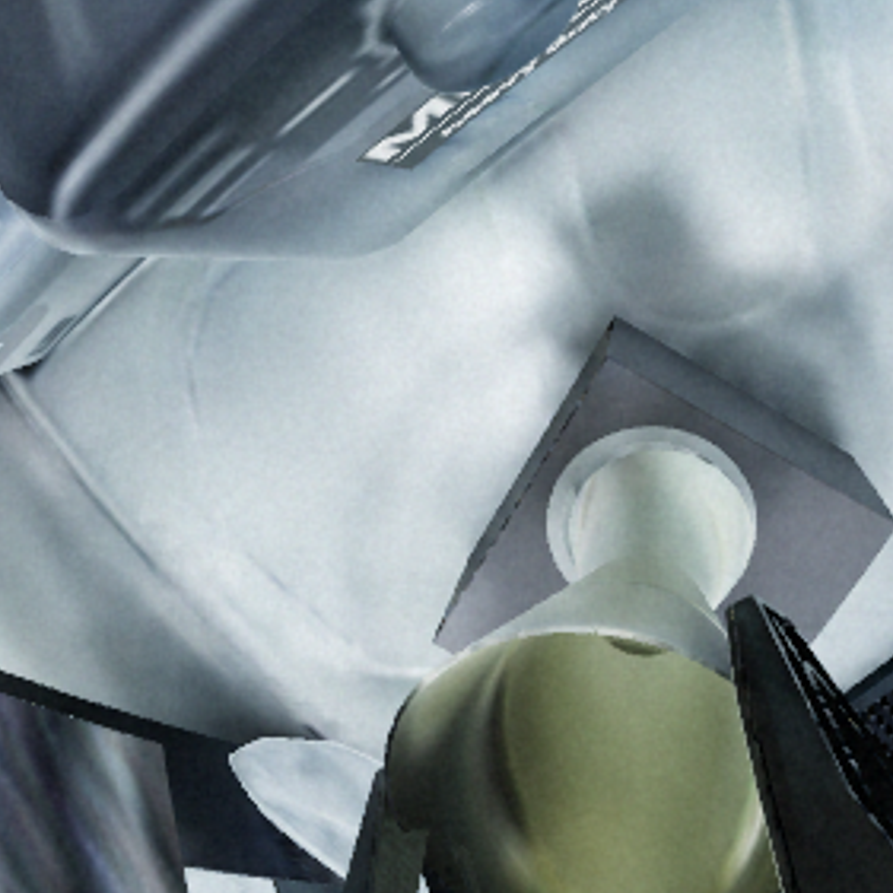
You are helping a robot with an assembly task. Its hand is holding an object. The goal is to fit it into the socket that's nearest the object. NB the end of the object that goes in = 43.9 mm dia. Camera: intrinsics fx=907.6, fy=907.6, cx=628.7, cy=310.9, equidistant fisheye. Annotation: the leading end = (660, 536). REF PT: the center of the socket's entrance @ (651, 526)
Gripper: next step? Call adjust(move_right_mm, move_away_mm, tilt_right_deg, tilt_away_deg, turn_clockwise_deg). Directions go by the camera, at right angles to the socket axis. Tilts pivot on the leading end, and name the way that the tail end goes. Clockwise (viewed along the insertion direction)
adjust(-2.0, 7.2, 6, 0, 0)

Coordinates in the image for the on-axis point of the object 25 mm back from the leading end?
(648, 583)

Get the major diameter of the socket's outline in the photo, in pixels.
180

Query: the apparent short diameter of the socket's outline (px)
163

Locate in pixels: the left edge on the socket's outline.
(561, 528)

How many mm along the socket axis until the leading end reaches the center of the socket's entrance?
23.2 mm

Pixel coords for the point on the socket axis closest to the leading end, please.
(652, 563)

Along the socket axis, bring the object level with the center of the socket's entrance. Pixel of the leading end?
(658, 501)
